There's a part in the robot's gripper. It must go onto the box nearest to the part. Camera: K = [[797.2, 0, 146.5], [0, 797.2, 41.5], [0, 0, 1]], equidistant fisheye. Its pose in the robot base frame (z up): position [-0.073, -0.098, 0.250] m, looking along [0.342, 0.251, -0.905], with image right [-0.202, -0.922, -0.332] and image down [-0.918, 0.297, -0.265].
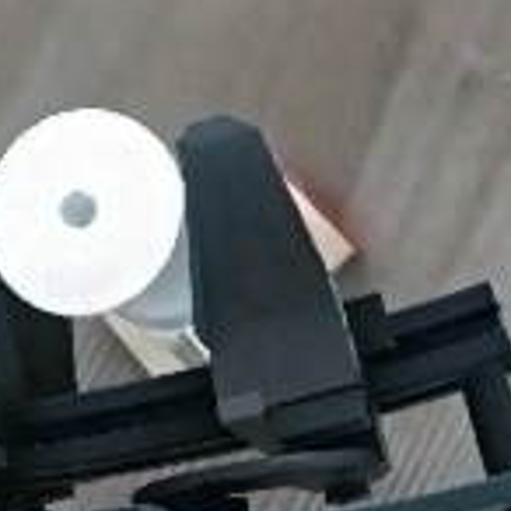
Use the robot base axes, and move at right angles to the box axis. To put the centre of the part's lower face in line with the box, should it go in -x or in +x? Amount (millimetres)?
-x, 1 mm

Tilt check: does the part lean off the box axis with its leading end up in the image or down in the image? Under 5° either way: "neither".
down

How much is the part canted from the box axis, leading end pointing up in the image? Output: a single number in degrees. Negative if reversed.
-6.5

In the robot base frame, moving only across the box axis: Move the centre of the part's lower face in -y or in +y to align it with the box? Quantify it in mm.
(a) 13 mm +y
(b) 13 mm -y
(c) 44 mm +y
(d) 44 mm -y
a

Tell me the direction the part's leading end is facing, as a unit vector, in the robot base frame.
[-0.10, 0.08, -0.99]

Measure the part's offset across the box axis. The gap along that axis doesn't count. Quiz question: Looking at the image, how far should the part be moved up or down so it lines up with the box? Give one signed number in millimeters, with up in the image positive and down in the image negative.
-4 mm

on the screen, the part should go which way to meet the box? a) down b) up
a

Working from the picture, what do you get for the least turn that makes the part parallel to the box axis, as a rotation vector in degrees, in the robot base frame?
[-4, -6, 0]
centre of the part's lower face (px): [167, 255]
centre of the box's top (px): [214, 272]
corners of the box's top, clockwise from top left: [81, 292], [249, 131], [359, 245], [178, 409]
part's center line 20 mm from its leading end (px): [137, 240]
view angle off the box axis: 14.6°
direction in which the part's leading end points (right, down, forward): [0.28, 0.38, 0.88]

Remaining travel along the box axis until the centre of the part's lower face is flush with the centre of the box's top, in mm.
Unclear when looking along the axis: about 76 to 101 mm. A look from the side would settle it.
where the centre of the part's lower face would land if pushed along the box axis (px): [254, 258]
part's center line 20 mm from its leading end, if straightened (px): [131, 253]
